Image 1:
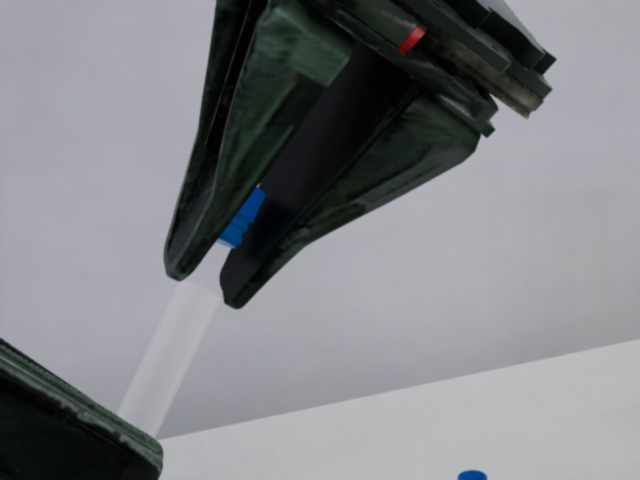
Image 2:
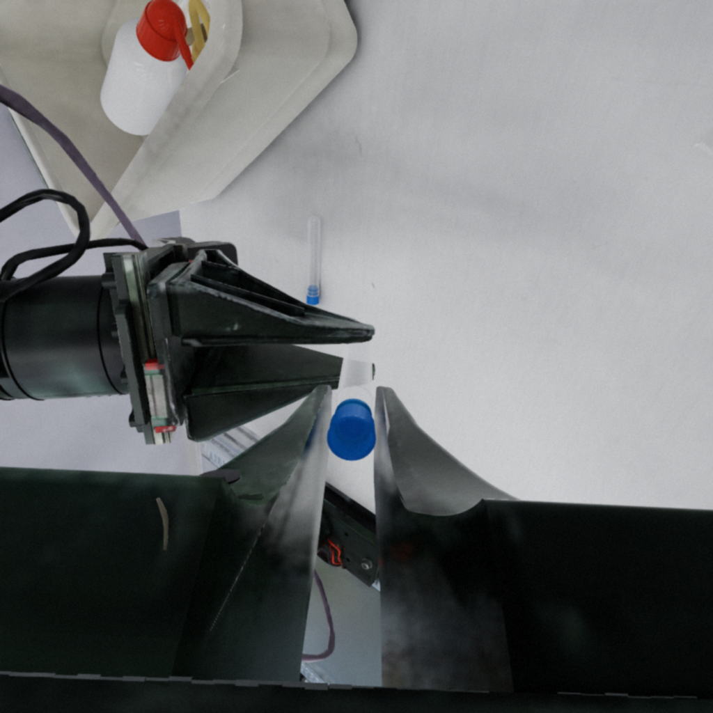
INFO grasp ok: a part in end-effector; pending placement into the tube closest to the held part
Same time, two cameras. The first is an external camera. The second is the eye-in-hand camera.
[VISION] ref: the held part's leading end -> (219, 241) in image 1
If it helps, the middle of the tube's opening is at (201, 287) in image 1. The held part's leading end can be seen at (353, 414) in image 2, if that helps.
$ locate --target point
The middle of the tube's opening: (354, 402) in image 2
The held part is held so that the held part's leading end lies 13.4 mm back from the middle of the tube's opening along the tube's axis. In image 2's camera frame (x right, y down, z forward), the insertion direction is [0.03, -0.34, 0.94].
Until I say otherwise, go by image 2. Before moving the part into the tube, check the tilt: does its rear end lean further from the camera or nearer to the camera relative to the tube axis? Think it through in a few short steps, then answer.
If it were straight, the part would be seen about 27° from end-on
It's seen about 23° from end-on
Its rear end leans 27 - 23 = 4° nearer to the camera, so its leading end points further from the camera
Final answer: nearer
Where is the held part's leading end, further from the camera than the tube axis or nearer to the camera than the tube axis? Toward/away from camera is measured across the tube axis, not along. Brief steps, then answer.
Image 2: leading end at (353, 414), tube at (354, 402)
Image 1: leading end at (219, 241), tube at (201, 287)
Let g be the gap along the axis, d the offset away from image 2's camera, and s the offset to the right in image 2
s ≈ 0.1 mm
In image 2 it looks 3.5 mm out along the axis: 0.43 g + 0.9 d = 3.5
In image 1 it looks 13.3 mm out along the axis: 1.0 g + 0.02 d - 0.01 s = 13.3
Solving: g = 13.4 mm, d = -2.5 mm
Final answer: nearer
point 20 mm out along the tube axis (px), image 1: (233, 219)
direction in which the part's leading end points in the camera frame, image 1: [-0.38, 0.91, -0.18]
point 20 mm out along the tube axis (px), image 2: (351, 432)
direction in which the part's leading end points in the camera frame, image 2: [0.03, -0.27, 0.96]
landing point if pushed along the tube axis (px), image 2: (355, 395)
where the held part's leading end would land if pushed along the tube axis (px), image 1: (198, 286)
